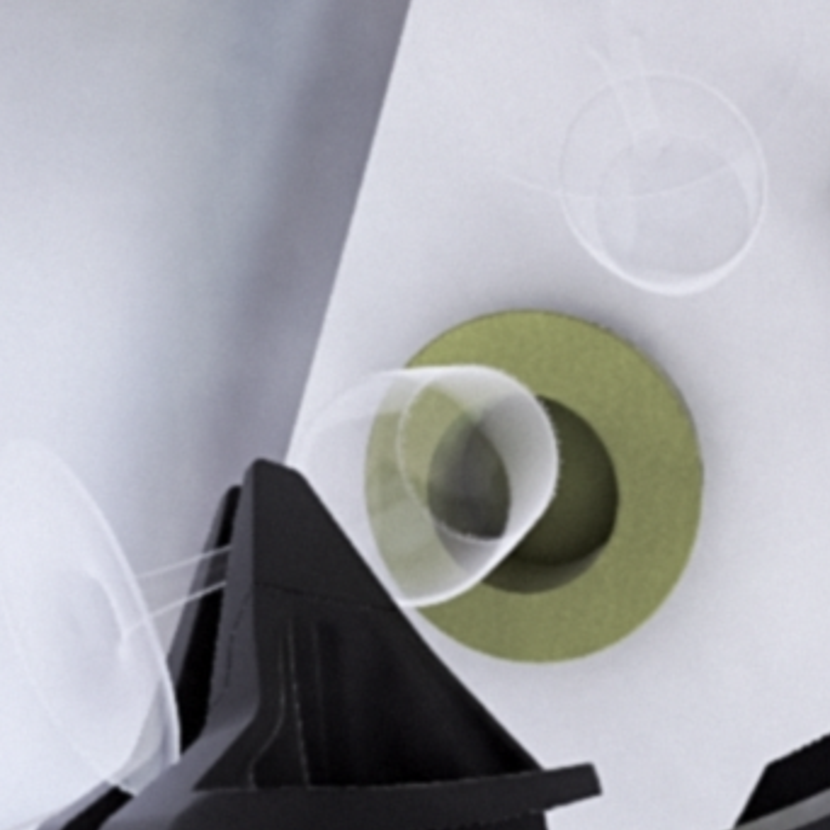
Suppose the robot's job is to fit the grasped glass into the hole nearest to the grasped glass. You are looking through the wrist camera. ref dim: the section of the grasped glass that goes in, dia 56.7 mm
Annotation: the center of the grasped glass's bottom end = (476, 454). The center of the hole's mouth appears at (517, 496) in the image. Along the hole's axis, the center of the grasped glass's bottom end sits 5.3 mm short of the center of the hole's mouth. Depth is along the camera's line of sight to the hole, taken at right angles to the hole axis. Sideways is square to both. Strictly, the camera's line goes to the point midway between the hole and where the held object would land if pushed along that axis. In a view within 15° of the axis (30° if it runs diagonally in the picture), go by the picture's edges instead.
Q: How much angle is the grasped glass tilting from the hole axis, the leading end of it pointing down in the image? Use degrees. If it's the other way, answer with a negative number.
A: -2

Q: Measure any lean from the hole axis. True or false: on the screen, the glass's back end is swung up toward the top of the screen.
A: False

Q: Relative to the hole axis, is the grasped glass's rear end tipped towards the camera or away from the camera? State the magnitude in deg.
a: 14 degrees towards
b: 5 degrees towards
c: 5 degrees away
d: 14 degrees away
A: c

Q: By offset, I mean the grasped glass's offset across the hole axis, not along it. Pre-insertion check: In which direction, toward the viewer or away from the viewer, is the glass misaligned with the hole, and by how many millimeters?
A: Away from the viewer, 4 mm

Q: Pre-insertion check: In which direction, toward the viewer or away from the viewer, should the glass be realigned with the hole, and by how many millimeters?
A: Toward the viewer, 4 mm

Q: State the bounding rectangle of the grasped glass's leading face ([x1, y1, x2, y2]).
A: [401, 364, 561, 540]

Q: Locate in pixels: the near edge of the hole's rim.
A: (607, 450)

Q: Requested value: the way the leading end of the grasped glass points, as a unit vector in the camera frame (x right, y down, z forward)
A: [0.68, -0.12, 0.72]

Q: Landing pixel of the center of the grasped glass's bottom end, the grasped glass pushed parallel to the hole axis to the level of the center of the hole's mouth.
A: (483, 452)

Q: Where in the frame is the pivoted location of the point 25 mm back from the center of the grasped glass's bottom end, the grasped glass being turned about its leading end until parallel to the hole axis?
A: (441, 468)
